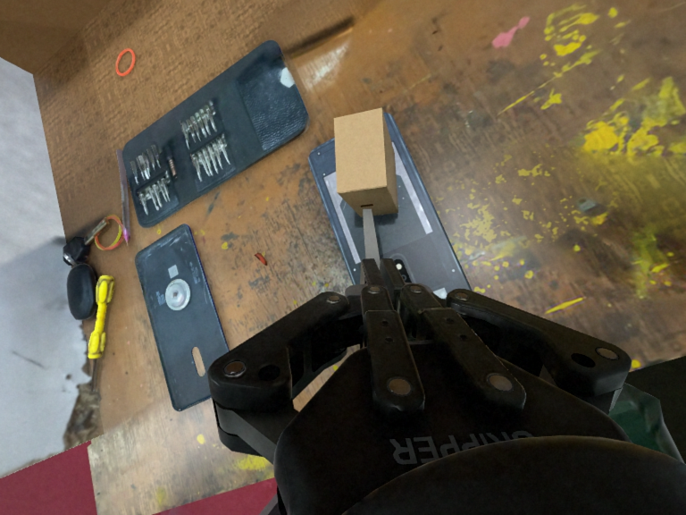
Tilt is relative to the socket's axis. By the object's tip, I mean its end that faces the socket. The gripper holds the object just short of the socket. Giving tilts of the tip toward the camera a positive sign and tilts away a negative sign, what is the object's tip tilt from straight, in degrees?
-23°

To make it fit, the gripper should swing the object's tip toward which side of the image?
Right
